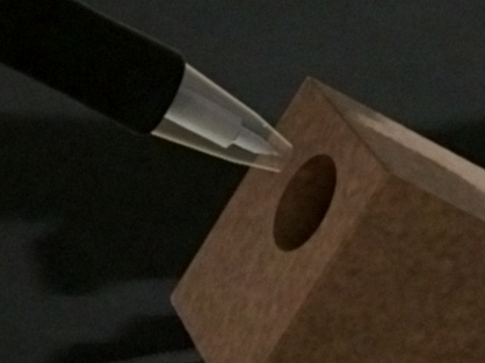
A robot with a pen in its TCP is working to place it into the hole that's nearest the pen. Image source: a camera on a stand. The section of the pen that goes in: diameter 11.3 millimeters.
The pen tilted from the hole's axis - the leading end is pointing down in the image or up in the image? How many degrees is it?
Down, 1 degree
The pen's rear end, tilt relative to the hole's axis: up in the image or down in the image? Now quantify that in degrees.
Up, 1 degree
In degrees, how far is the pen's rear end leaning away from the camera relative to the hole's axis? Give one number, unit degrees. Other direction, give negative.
10
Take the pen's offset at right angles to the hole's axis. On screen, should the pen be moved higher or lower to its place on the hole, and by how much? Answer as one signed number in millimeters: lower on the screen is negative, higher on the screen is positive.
-3.9 mm
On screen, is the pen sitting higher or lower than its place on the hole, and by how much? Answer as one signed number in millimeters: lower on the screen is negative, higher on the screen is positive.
+3.9 mm
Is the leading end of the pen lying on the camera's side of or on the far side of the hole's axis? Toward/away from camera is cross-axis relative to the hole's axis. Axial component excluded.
Camera's side
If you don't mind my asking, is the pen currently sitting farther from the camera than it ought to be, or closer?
closer
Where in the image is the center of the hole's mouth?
[304, 202]
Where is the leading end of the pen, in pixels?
[285, 158]
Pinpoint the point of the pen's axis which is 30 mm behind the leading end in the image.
[68, 47]
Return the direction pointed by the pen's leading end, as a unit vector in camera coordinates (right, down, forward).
[0.83, 0.41, 0.38]
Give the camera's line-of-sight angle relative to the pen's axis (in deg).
74 degrees
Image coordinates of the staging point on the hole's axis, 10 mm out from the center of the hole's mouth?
[239, 170]
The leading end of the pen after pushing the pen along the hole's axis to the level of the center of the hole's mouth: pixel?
[325, 178]
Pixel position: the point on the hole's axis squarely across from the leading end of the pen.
[264, 183]
